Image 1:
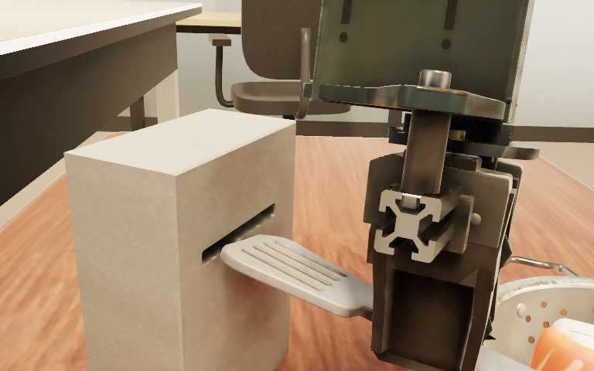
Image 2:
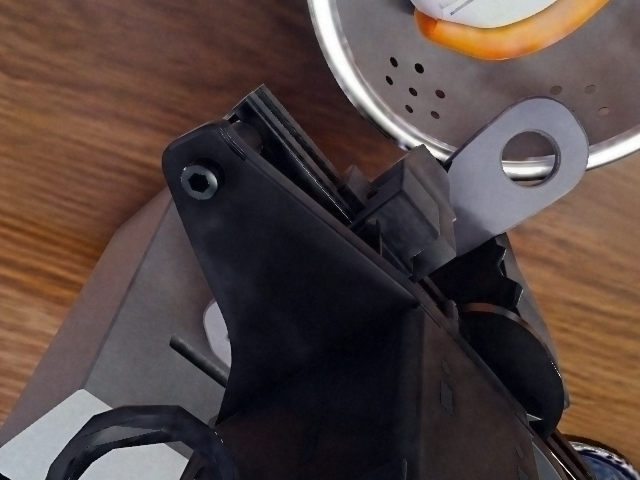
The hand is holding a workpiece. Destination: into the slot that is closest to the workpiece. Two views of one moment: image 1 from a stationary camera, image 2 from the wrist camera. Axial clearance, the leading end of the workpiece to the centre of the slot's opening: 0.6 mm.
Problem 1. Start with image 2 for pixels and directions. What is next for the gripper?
Tilt the workpiece's tail end 5° toward the bottom of the picture and 12° nearer to the camera, pivoting on its leading end. Turn it 17° anticlockwise, as seen from its tail end. Shift the workpiece 0.6 mm toward the bottom of the picture and 2.8 mm nearer to the camera. Then push it straight in.
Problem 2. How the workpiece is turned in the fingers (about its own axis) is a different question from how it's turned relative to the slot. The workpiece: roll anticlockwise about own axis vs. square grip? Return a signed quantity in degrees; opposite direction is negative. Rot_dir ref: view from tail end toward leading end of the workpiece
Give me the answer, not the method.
-5
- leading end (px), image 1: (242, 241)
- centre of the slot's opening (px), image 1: (242, 231)
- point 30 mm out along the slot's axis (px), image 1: (338, 254)
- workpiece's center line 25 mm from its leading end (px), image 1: (316, 279)
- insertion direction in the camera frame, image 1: [-0.90, -0.17, 0.40]
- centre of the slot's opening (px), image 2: (233, 386)
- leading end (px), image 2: (239, 379)
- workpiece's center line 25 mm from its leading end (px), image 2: (316, 320)
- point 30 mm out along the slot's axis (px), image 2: (325, 327)
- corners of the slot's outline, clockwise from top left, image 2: (173, 332), (290, 422), (288, 436), (168, 345)
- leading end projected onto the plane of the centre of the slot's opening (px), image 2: (237, 380)
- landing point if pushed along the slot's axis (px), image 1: (240, 241)
